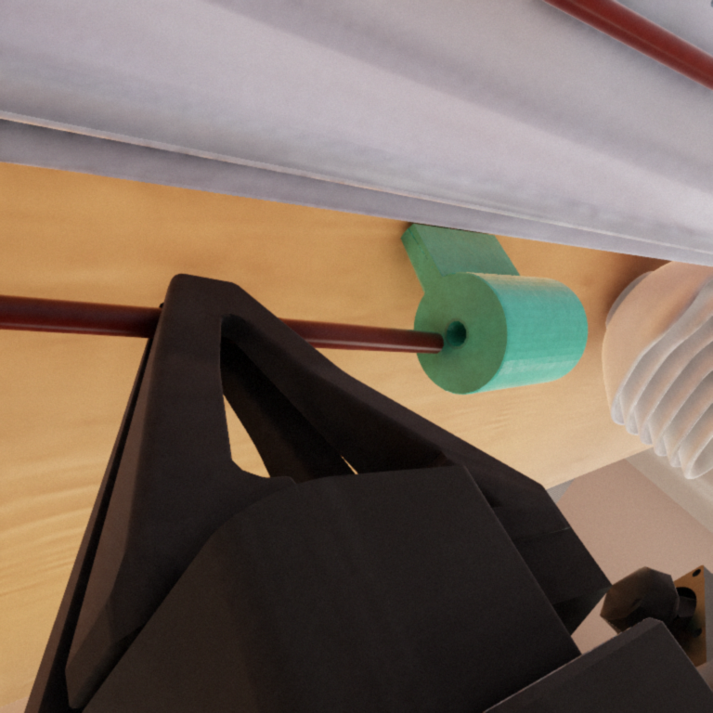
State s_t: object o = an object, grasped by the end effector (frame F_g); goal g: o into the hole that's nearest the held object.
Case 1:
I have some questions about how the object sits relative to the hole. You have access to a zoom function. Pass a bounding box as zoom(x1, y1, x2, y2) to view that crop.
zoom(340, 260, 500, 420)
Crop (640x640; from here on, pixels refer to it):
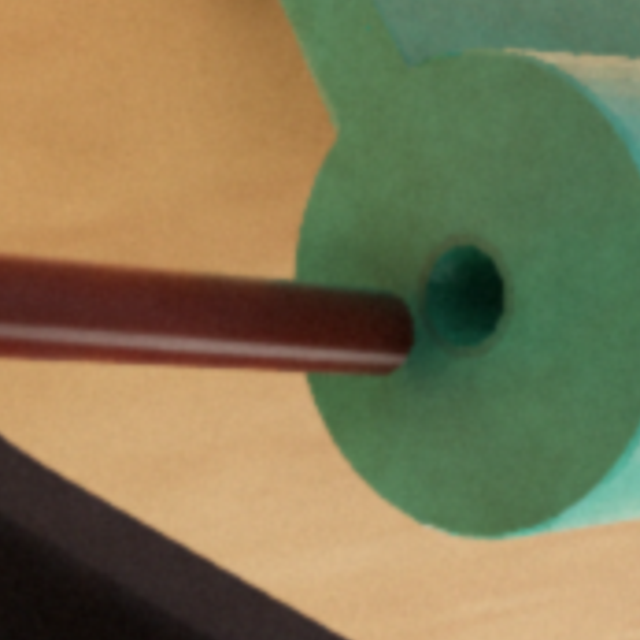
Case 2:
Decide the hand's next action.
Tilt the object's tail end 5° toward the bottom of the picture and 4° away from the viewer, pivoting on its leading end. Move the object 0.24 cm toward the top of the picture and 0.68 cm toward the viewer. Then guide it straight in.
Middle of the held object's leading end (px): [379, 332]
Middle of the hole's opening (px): [464, 296]
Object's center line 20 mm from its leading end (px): [195, 319]
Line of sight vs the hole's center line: 40°
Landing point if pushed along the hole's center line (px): [396, 331]
